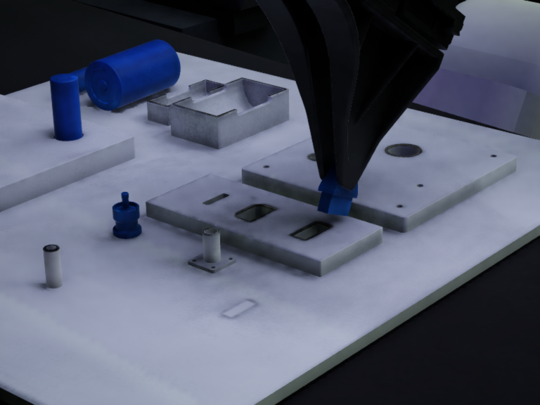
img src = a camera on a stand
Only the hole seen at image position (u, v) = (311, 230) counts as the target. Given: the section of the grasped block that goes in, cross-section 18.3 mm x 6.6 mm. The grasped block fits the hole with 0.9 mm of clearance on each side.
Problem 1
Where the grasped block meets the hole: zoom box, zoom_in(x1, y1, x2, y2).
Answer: zoom_in(270, 170, 410, 310)
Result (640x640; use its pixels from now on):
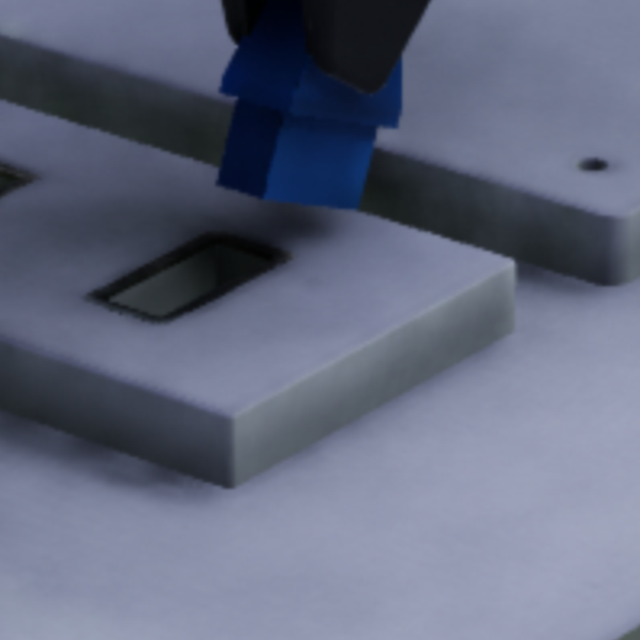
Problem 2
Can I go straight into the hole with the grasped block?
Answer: Not yet. Swing the grasped block's top 14° to the left and 19° nearer to the camera, pivoting on its leading end. Move the grasped block 1.1 cm to the left and 0.9 cm nearer to the camera. Then slide it straight in.
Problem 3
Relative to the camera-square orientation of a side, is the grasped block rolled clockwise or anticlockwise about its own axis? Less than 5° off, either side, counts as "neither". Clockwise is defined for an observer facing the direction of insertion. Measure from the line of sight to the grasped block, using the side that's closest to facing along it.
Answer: Clockwise
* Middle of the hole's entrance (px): (189, 277)
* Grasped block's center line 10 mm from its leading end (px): (309, 109)
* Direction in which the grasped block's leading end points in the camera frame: [-0.24, 0.97, 0.09]
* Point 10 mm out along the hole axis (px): (188, 192)
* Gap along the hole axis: 0.5 cm
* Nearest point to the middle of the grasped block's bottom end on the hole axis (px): (188, 233)
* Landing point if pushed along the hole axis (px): (287, 241)
